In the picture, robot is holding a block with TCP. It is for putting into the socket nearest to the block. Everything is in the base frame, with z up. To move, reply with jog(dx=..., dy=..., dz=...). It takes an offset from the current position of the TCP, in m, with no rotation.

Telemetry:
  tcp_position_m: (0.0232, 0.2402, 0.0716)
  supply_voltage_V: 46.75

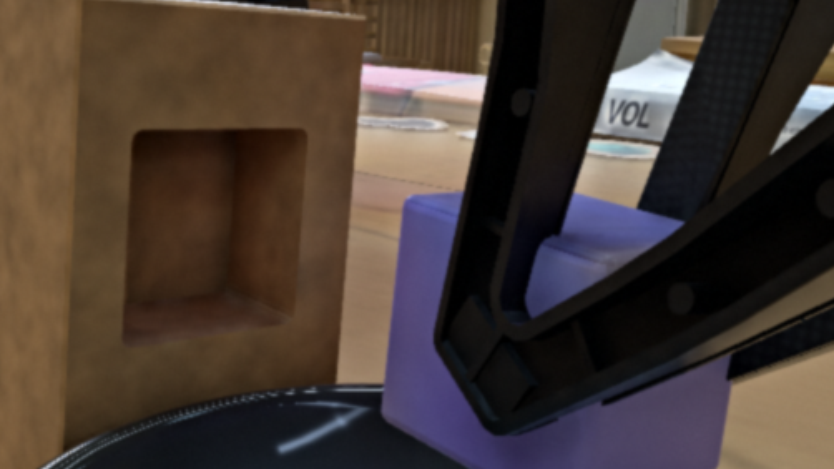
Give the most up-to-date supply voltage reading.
46.75 V
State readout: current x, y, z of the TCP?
(0.0232, 0.2402, 0.0716)
